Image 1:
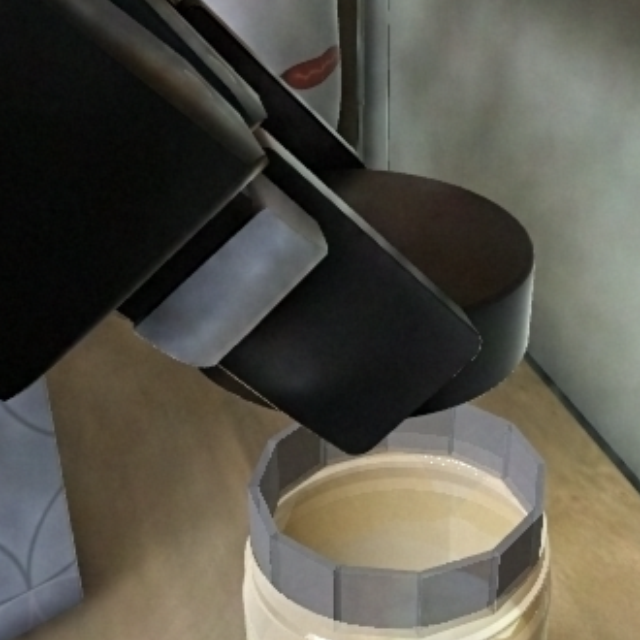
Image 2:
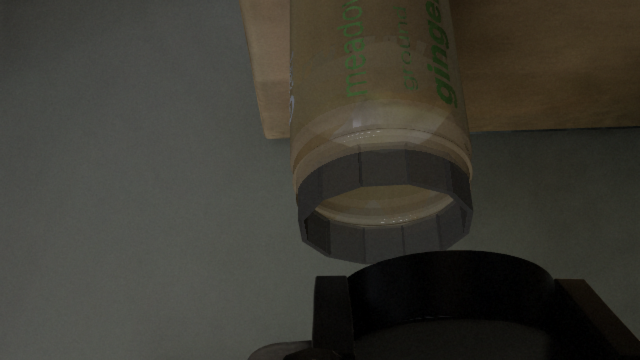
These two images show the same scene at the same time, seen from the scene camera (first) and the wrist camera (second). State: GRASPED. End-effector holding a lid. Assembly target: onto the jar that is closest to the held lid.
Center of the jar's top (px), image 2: (385, 226)
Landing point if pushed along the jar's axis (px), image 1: (359, 432)
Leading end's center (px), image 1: (359, 322)

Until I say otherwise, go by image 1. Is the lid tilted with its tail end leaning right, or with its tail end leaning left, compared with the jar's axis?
Right

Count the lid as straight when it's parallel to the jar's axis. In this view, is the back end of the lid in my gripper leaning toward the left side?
No
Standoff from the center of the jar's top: 19.3 mm
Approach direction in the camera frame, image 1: [-0.08, 0.88, 0.46]
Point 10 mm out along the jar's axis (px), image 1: (402, 417)

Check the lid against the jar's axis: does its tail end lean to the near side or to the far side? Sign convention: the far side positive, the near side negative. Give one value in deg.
-1

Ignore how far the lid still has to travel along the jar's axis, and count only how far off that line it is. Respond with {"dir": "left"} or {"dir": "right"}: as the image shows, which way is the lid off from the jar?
{"dir": "left"}

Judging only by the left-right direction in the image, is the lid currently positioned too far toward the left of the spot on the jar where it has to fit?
Yes
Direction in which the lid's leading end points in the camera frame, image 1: [-0.11, 0.88, 0.47]
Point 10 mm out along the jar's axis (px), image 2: (387, 264)
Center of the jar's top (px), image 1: (401, 474)
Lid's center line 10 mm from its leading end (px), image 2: (446, 337)
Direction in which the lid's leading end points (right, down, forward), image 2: [0.00, -0.86, 0.50]
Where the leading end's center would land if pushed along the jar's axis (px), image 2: (435, 220)
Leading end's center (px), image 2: (443, 295)

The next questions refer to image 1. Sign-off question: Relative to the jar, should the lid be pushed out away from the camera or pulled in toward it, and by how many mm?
In toward the camera, 10.4 mm

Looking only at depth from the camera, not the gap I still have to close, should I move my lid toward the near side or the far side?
Toward the near side.

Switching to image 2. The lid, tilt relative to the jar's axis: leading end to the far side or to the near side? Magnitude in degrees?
Near side, 1°

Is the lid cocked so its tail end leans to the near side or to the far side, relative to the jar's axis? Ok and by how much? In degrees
Far side, 1°
